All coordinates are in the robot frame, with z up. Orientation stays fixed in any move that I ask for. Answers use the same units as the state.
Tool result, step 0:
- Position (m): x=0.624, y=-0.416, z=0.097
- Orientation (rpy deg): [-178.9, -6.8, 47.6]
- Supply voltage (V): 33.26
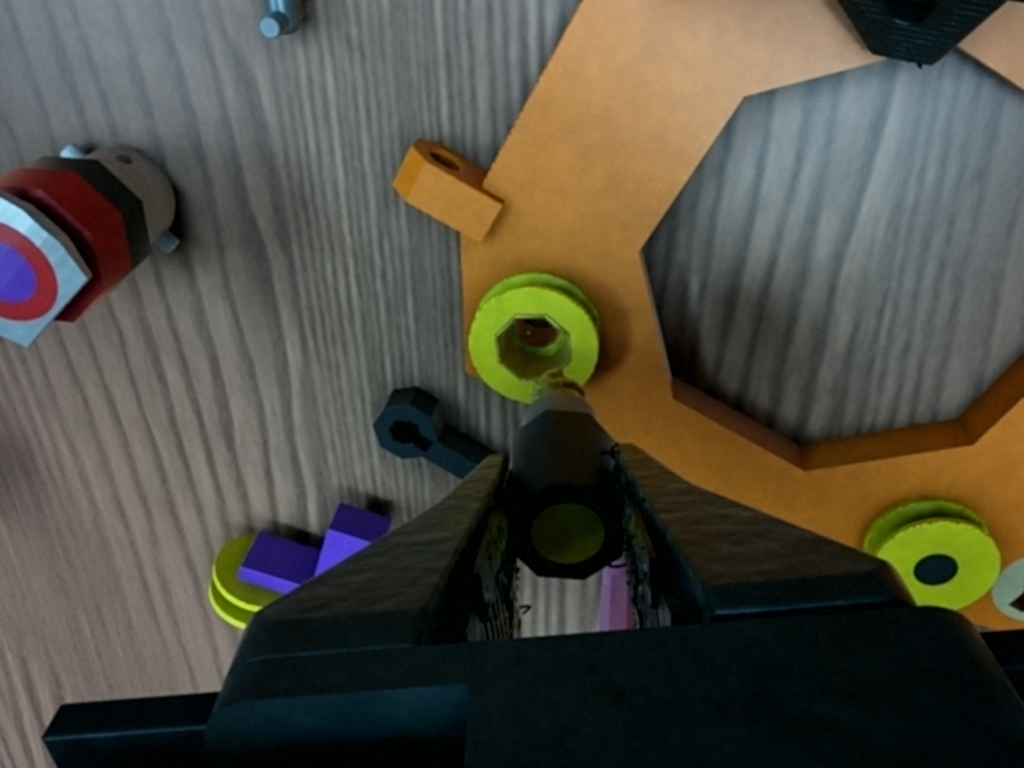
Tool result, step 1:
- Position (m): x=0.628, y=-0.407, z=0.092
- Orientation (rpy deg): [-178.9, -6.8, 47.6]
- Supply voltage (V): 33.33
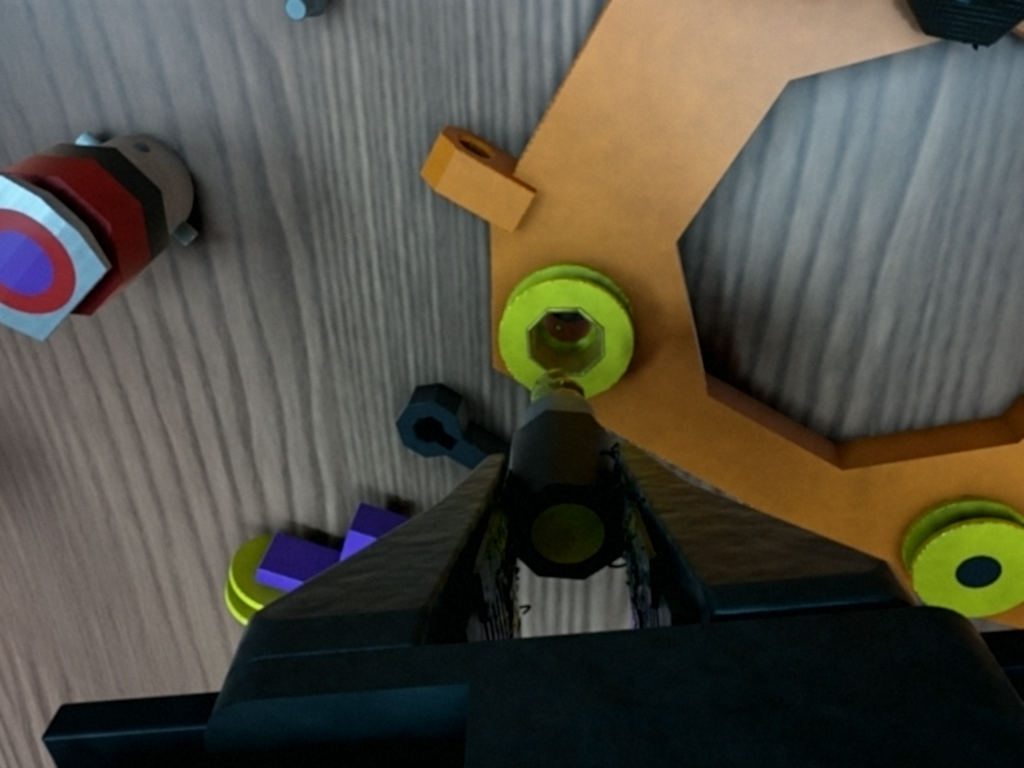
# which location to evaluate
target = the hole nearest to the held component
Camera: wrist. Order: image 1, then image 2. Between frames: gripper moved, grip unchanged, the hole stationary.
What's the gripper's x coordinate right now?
0.628 m

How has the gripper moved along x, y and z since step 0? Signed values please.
x=0.004, y=0.009, z=-0.005

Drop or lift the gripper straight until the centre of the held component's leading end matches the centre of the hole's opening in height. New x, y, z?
x=0.628, y=-0.407, z=0.069

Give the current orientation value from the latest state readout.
[-178.9, -6.8, 47.6]
